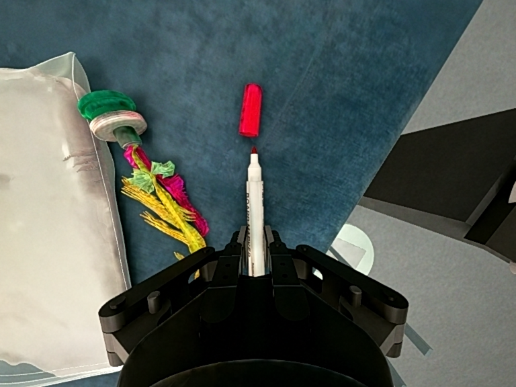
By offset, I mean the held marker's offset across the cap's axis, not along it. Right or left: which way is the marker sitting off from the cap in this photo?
right
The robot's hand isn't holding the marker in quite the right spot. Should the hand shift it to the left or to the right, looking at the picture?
It should shift it to the left.
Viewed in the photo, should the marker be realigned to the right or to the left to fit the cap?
Left
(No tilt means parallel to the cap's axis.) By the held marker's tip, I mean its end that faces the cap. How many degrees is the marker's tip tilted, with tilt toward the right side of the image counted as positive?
-8°
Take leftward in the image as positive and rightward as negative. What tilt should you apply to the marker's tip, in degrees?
-8°
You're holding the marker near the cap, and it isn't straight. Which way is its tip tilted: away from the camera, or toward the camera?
away
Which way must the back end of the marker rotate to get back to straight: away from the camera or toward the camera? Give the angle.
Away from the camera, 4°
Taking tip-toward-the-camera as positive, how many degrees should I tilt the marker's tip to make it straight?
4 degrees
